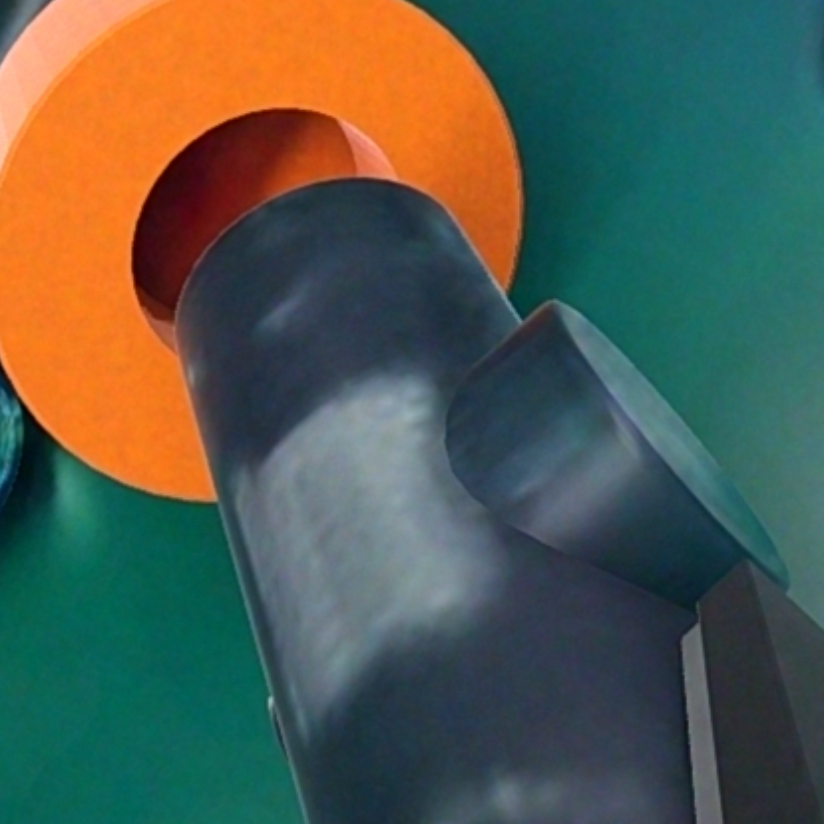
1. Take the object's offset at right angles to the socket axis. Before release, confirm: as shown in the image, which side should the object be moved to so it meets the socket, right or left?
Right
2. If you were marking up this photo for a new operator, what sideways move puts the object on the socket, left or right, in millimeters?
Right, 2 mm
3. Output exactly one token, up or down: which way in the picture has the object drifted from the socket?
up
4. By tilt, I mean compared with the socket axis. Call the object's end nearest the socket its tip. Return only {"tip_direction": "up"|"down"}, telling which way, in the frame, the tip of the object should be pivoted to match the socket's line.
{"tip_direction": "down"}
